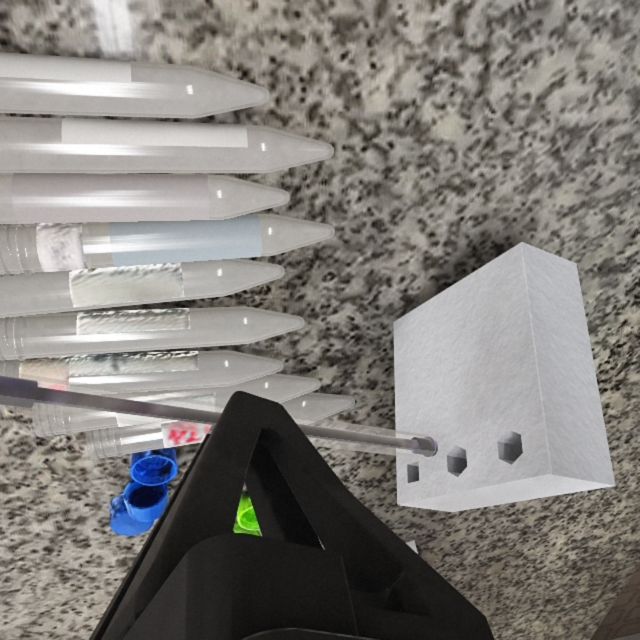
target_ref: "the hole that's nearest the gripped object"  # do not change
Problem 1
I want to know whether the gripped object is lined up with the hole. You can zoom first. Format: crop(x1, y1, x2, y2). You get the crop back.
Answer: crop(350, 370, 520, 540)
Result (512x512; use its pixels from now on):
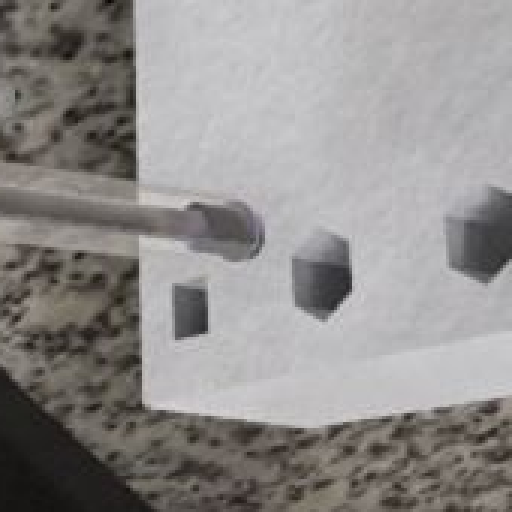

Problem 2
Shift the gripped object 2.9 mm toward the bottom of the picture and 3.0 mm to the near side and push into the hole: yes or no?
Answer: No. That move goes the wrong way. Swing the gripped object's back end 10 degrees to the far side, pivoting on its leading end. Shift the gripped object 2.9 mm toward the bottom of the picture and 3.0 mm to the far side. Then guide it straight in.
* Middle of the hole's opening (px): [321, 273]
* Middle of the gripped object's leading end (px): [246, 233]
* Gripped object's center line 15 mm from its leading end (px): [149, 220]
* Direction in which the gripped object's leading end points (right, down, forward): [0.79, 0.21, 0.57]
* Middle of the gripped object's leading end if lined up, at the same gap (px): [226, 257]
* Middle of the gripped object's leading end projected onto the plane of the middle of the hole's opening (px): [341, 250]
